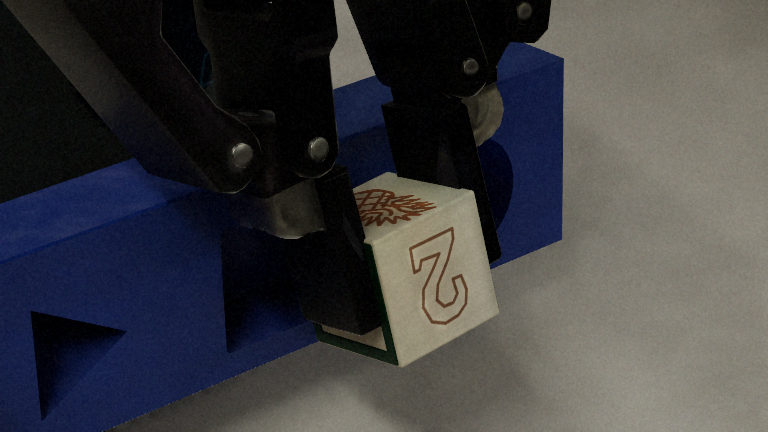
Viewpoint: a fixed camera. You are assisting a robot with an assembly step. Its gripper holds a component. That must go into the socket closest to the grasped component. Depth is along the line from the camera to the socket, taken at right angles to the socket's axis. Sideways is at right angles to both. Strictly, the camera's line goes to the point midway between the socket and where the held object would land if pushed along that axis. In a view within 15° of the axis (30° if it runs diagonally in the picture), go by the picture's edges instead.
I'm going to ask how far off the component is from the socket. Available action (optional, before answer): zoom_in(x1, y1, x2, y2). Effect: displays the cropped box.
zoom_in(140, 62, 510, 432)
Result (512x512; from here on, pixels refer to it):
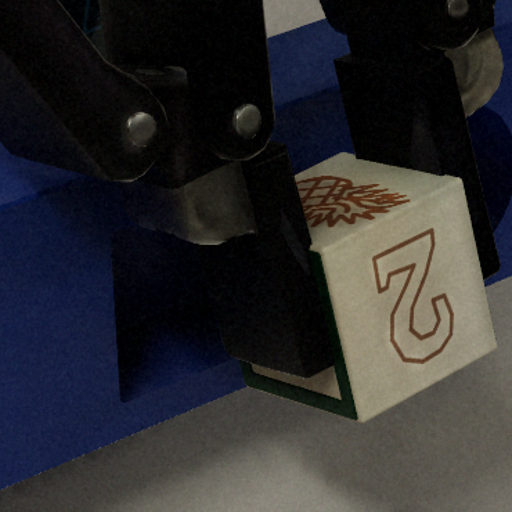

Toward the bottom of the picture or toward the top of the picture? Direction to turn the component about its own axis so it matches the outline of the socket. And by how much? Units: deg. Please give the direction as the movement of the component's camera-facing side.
Up, 5°

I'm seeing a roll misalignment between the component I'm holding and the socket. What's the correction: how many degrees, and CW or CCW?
5° CW

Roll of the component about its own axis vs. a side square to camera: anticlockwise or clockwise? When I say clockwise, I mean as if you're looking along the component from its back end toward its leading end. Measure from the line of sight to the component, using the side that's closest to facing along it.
Anticlockwise

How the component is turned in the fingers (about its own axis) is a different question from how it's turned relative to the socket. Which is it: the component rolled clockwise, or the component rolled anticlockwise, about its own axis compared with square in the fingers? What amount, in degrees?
Clockwise, 1°

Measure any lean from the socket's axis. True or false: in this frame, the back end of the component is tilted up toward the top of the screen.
True

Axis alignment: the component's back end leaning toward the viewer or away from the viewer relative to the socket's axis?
Toward

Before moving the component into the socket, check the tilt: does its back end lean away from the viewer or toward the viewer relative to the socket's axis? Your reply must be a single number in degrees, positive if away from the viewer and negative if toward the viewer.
-7

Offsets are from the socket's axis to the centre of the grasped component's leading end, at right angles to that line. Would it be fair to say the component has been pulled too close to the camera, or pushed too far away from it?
pushed

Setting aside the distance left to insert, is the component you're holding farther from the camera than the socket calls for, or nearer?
Farther

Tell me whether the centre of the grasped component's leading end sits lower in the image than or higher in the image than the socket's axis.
Higher

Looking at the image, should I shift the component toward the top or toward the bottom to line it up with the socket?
Shift it toward the bottom of the image.
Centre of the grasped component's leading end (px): [293, 268]
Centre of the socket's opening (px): [191, 290]
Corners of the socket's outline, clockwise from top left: [110, 233], [261, 177], [268, 343], [120, 404]
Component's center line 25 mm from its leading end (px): [394, 295]
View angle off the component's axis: 40°
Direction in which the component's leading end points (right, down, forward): [-0.63, -0.15, 0.76]
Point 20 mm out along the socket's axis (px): [270, 333]
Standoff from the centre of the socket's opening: 0.0108 m
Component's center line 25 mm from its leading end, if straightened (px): [396, 321]
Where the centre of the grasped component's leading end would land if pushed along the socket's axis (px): [251, 246]
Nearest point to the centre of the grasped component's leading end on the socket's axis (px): [233, 313]
